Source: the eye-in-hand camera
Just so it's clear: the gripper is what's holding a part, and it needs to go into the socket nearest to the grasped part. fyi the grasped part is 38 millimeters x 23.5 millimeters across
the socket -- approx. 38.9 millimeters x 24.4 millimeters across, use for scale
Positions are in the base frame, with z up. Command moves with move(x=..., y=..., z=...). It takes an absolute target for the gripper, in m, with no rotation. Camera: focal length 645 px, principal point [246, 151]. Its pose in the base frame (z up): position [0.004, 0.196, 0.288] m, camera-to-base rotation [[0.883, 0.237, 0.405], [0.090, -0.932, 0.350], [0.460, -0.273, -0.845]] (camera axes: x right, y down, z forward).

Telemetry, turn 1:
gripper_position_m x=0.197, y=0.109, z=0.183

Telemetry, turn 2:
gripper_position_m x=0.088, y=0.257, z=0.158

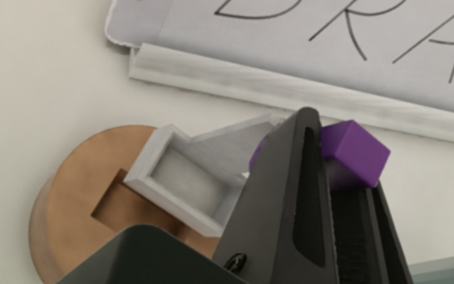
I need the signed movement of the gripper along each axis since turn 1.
x=-0.109, y=0.148, z=-0.025

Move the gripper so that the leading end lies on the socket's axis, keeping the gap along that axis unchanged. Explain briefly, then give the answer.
Now at x=0.088, y=0.257, z=0.158
Move by x=-0.001, y=-0.007, z=0.000
x: 0.088 - 0.001 = 0.087
y: 0.257 - 0.007 = 0.250
z: 0.158 + 0.000 = 0.158
Answer: move(x=0.087, y=0.250, z=0.158)
